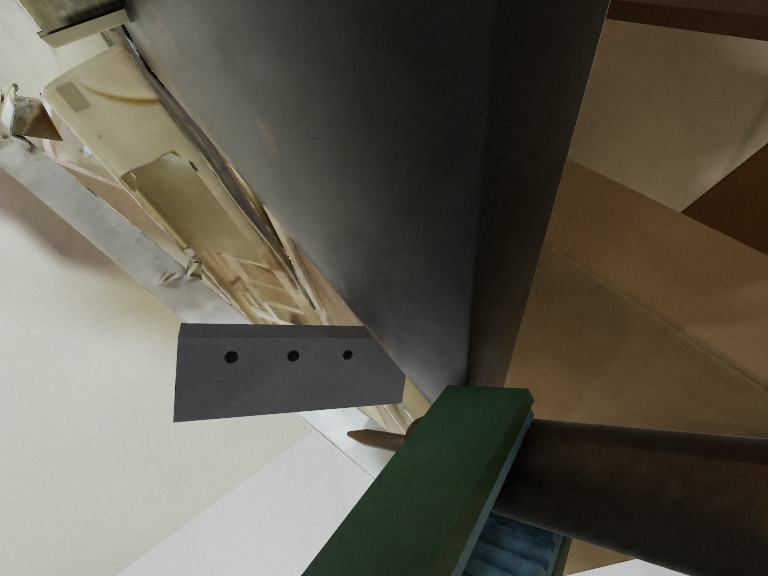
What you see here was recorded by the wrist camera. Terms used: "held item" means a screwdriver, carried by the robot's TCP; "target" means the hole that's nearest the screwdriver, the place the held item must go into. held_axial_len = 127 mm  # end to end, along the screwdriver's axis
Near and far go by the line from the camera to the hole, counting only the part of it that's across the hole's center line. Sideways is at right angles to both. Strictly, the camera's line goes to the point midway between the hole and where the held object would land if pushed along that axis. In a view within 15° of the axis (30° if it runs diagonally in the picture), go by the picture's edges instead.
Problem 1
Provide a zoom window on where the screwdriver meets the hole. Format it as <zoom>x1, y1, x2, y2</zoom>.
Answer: <zoom>230, 260, 470, 500</zoom>
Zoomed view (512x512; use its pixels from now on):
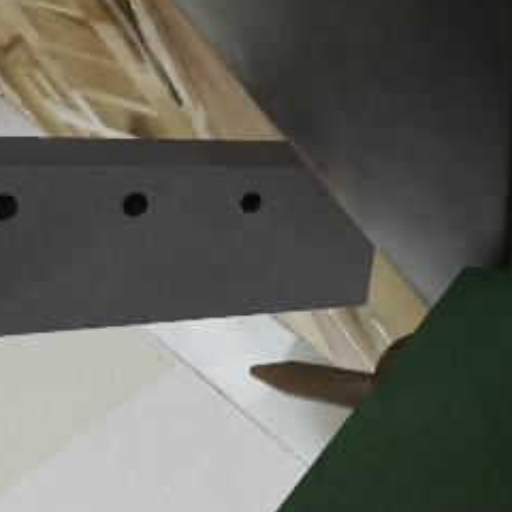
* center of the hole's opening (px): (135, 204)
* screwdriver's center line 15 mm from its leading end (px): (306, 380)
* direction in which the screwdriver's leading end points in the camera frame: [-0.64, 0.18, 0.75]
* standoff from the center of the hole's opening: 93 mm
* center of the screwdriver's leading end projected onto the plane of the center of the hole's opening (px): (142, 191)
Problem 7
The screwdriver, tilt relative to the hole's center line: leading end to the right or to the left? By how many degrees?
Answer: left, 24°
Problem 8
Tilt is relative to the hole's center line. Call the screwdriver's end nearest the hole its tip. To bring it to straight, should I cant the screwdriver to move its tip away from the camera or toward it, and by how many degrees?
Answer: Tip toward the camera, 12°
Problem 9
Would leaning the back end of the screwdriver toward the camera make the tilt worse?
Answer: Yes
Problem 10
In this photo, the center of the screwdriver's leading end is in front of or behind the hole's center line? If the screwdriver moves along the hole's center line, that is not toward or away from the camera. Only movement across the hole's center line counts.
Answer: in front
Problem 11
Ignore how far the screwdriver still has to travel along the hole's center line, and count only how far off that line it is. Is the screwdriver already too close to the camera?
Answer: Yes
